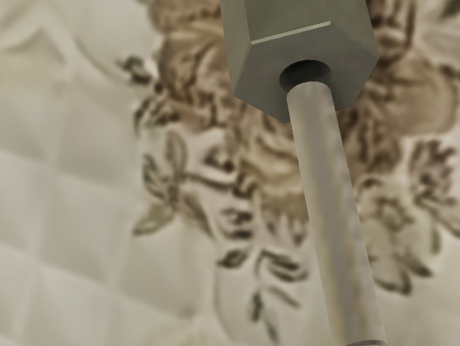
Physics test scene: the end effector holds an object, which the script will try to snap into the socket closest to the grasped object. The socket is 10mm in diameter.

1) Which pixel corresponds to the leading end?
(308, 96)

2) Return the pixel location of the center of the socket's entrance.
(305, 78)

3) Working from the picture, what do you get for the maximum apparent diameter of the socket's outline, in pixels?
53

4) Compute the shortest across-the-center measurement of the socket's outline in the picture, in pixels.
35

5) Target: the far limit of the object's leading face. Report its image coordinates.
(311, 110)

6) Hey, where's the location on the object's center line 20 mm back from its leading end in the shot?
(327, 188)

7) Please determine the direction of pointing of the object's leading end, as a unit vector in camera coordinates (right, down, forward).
[-0.18, -0.87, 0.45]

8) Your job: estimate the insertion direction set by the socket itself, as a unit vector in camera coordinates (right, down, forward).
[-0.17, -0.88, 0.45]

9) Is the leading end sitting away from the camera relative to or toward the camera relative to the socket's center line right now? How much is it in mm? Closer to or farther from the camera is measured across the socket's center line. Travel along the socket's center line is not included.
2 mm toward

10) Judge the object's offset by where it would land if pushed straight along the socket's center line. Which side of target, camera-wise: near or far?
Near.

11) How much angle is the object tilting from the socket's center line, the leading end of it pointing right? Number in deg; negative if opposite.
-1
